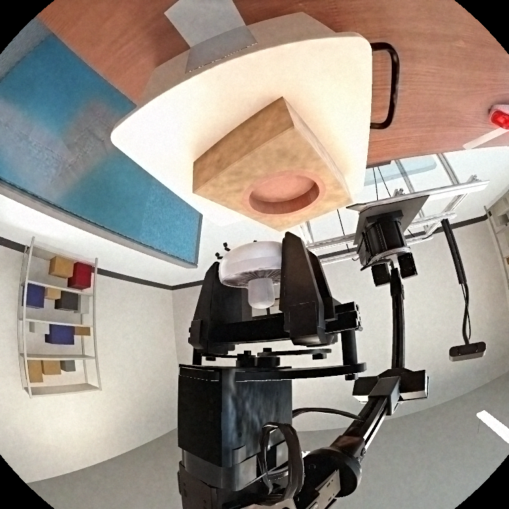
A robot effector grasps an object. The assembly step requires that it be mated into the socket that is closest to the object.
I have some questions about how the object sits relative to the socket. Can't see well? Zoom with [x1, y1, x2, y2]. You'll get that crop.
[140, 110, 350, 320]
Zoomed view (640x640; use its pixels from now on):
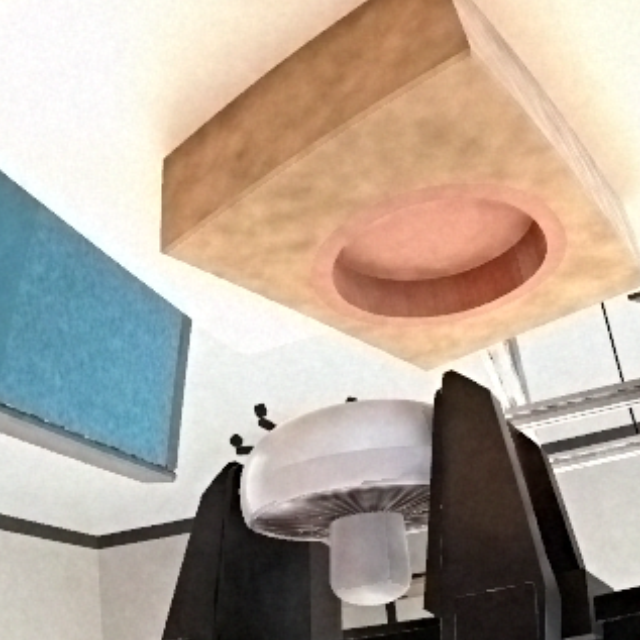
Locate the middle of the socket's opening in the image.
x=441, y=265
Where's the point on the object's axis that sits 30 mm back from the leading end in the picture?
x=380, y=586
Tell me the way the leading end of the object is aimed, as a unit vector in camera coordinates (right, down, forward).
[-0.11, -0.94, 0.33]
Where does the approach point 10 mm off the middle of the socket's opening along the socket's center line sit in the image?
x=449, y=305
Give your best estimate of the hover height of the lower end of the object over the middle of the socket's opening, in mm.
36.4 mm
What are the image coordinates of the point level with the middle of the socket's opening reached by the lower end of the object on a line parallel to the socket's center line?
x=339, y=267
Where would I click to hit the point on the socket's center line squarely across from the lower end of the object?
x=473, y=421
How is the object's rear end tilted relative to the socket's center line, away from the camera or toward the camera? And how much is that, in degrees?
Toward, 1°
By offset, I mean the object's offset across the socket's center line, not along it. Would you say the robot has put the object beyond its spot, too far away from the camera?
No
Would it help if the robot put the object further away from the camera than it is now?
Yes
